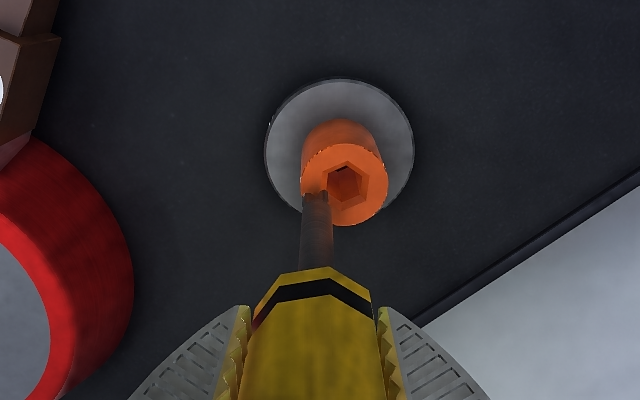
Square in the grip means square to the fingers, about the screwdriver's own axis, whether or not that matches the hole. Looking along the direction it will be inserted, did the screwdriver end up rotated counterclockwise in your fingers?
Yes

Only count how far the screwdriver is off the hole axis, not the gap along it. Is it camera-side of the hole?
No.

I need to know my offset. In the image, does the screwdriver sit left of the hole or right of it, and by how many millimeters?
Left of it, 9.1 mm

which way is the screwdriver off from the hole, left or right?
left

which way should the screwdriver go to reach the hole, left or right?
right
